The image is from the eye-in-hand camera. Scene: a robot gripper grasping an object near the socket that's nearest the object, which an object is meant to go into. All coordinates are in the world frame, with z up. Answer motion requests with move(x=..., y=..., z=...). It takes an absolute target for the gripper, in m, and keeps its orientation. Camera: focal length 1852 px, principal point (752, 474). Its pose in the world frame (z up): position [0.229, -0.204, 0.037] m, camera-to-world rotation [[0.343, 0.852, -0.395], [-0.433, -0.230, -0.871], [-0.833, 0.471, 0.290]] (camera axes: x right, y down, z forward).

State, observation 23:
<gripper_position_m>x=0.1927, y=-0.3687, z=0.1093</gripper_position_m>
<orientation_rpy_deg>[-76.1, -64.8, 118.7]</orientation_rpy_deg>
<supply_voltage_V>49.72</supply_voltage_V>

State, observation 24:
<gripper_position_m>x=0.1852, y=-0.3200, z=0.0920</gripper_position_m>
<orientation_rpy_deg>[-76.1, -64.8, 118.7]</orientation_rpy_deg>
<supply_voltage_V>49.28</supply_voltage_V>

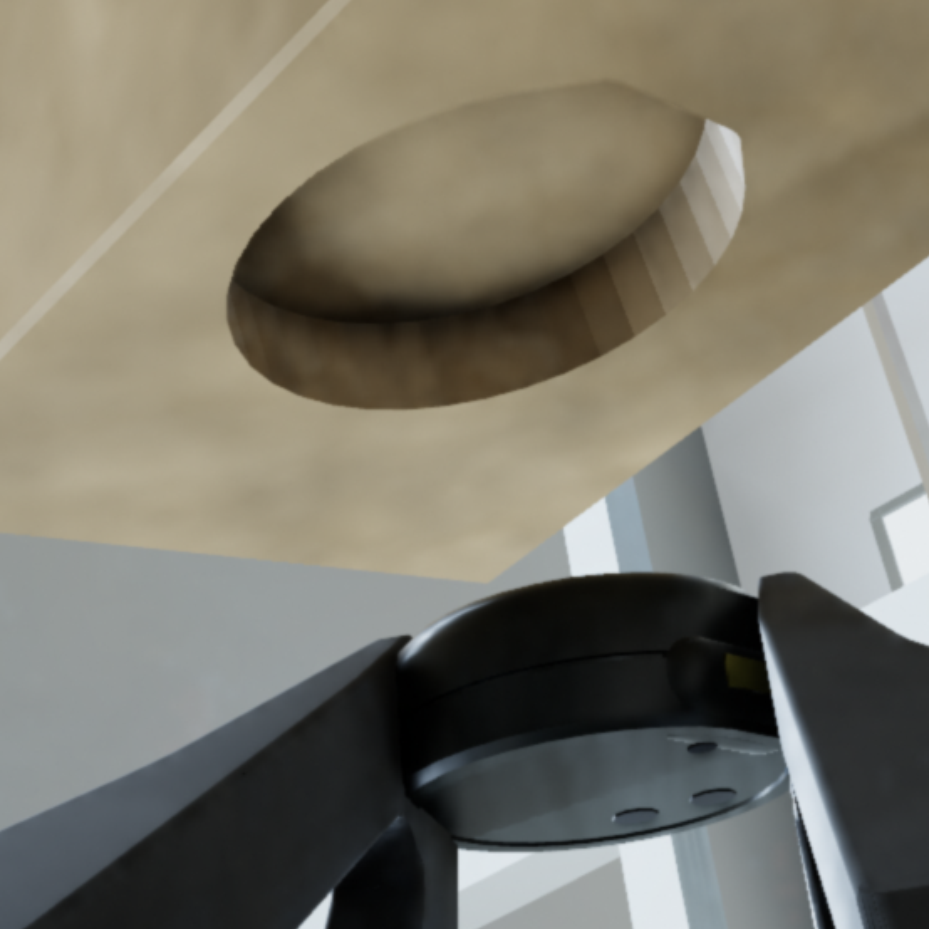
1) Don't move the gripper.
move(x=0.1852, y=-0.3200, z=0.0920)
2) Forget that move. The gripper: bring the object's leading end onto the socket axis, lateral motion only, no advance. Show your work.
Now at x=0.1852, y=-0.3200, z=0.0920
Move by x=0.0000, y=0.0176, z=-0.0110
x: 0.1852 + 0.0000 = 0.1852
y: -0.3200 + 0.0176 = -0.3024
z: 0.0920 - 0.0110 = 0.0810
Final answer: move(x=0.1852, y=-0.3024, z=0.0810)
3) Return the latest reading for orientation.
[-76.1, -64.8, 118.7]
